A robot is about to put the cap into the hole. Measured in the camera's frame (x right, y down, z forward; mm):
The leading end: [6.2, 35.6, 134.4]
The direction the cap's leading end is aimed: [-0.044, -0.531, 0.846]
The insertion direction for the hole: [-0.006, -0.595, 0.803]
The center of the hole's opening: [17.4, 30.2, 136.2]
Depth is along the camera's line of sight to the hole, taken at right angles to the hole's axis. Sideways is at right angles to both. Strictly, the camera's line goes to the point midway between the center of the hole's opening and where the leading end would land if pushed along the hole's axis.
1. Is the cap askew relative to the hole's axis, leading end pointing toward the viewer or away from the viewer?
away
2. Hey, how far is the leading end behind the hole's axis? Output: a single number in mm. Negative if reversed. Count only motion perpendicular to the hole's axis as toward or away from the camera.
+2
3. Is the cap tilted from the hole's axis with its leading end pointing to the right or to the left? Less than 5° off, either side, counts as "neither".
neither
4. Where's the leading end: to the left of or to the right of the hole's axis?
left
